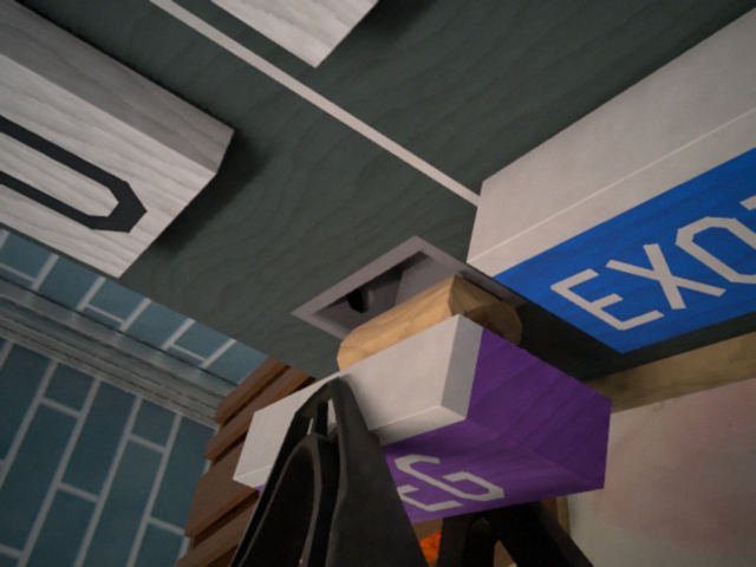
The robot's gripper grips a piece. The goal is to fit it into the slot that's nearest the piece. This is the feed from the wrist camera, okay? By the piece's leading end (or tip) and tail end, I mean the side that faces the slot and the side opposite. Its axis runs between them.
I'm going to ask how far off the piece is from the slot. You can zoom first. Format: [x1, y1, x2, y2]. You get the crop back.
[250, 97, 720, 567]
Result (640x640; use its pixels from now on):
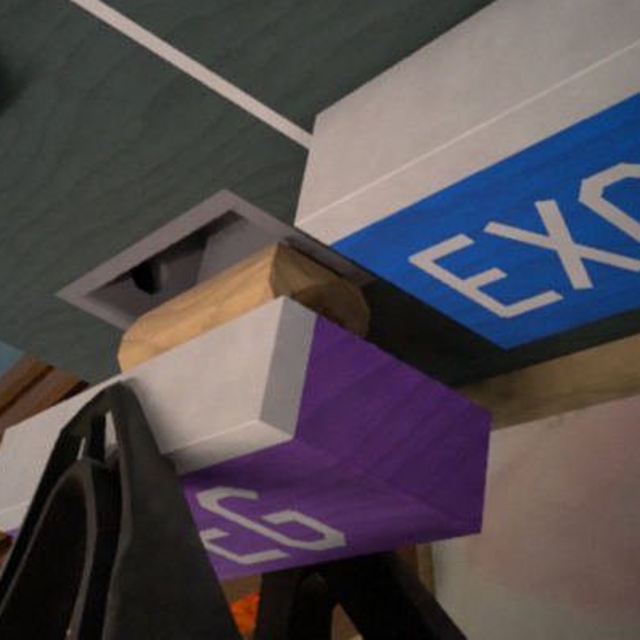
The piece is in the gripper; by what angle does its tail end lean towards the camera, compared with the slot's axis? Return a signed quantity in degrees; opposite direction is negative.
1
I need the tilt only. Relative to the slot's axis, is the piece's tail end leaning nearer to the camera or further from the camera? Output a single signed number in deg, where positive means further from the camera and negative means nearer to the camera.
-1
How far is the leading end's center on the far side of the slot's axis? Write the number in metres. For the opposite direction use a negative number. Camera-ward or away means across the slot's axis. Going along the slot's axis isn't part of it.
-0.002
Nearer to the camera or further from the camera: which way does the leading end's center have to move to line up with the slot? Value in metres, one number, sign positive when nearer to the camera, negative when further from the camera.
-0.002
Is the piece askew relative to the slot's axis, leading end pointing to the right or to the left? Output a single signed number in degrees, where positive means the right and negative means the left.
0
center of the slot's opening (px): (203, 287)
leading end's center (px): (243, 303)
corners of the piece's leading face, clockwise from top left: (135, 315), (278, 236), (366, 288), (214, 356)
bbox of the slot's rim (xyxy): [83, 211, 340, 347]
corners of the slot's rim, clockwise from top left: (83, 297), (229, 211), (340, 275), (181, 347)
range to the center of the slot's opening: 17.7 cm
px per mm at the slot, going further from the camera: 3.0
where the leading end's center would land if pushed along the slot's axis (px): (245, 290)
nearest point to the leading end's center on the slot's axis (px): (200, 299)
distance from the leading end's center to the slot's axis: 0.007 m
